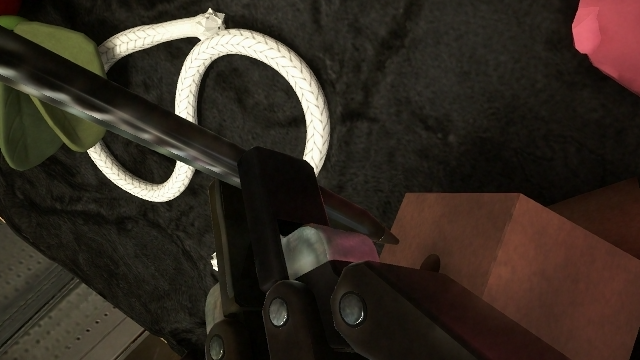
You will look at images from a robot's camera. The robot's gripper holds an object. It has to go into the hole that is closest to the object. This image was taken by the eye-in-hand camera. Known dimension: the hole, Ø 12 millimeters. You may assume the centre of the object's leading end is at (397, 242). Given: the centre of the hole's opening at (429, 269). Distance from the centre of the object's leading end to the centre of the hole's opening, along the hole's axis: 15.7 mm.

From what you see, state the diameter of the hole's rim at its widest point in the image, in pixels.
35
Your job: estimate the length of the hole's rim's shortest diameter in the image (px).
19
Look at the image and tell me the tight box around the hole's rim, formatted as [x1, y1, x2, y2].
[418, 253, 440, 286]
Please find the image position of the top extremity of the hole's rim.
(436, 254)
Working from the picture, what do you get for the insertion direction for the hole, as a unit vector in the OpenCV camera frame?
[0.86, 0.43, 0.27]
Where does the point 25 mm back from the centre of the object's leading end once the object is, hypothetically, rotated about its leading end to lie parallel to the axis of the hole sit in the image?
(334, 211)
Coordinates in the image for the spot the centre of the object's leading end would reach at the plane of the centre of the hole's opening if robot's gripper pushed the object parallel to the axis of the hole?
(434, 259)
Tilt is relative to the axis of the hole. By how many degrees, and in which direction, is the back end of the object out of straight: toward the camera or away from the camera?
18°, toward the camera
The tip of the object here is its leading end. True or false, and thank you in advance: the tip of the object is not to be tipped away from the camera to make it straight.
True
